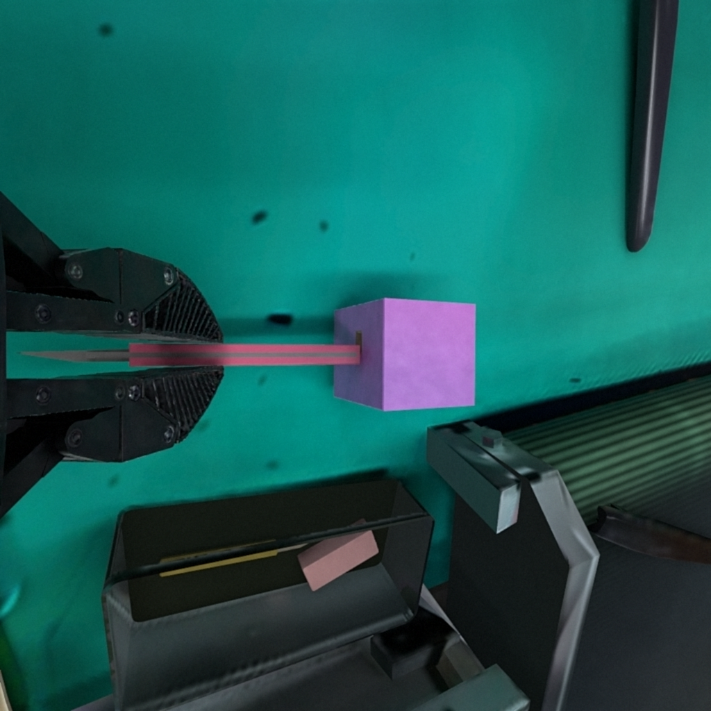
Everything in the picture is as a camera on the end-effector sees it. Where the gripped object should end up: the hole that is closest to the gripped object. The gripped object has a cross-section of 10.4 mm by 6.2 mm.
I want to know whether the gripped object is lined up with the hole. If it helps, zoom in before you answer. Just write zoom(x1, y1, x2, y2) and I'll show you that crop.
zoom(290, 300, 390, 400)
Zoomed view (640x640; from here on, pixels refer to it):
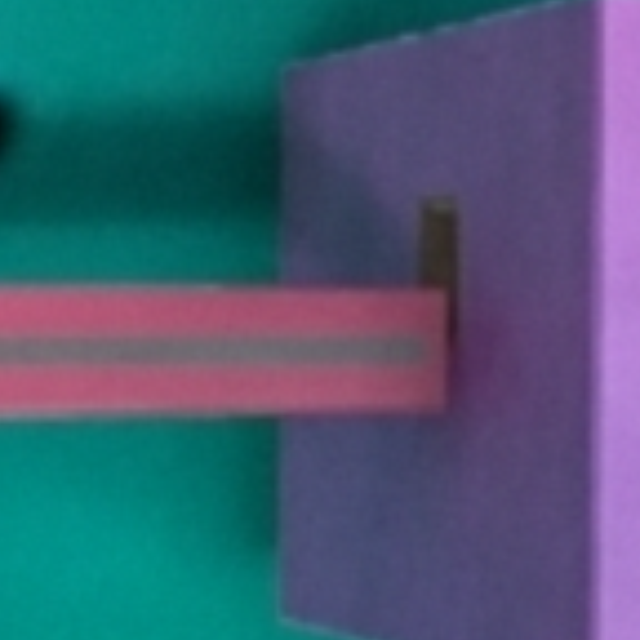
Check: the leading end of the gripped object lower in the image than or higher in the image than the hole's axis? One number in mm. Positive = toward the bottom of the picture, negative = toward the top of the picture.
6.4
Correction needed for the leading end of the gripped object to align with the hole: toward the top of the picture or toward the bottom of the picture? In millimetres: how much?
6.4 mm up
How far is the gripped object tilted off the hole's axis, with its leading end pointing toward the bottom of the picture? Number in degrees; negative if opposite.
-0.4
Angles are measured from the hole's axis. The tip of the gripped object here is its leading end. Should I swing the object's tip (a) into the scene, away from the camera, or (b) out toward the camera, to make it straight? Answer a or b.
a
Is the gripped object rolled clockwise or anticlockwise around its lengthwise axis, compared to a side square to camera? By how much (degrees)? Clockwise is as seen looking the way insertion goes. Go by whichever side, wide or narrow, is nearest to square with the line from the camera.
1.2° clockwise
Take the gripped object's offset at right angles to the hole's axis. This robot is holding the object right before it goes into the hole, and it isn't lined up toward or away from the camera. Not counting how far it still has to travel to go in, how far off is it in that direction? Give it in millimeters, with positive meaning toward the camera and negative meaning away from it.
+2.4 mm
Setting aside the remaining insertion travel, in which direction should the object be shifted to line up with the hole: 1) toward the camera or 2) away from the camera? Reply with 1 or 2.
2
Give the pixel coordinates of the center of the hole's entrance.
x=439, y=275
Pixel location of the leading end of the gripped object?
x=436, y=349
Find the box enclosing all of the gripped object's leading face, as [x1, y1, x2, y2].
[423, 288, 450, 411]
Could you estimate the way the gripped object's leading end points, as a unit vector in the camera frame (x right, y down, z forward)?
[0.93, 0.00, 0.36]
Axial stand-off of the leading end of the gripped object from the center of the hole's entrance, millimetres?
1.3 mm
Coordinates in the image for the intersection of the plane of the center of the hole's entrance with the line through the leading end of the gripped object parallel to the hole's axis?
x=450, y=349
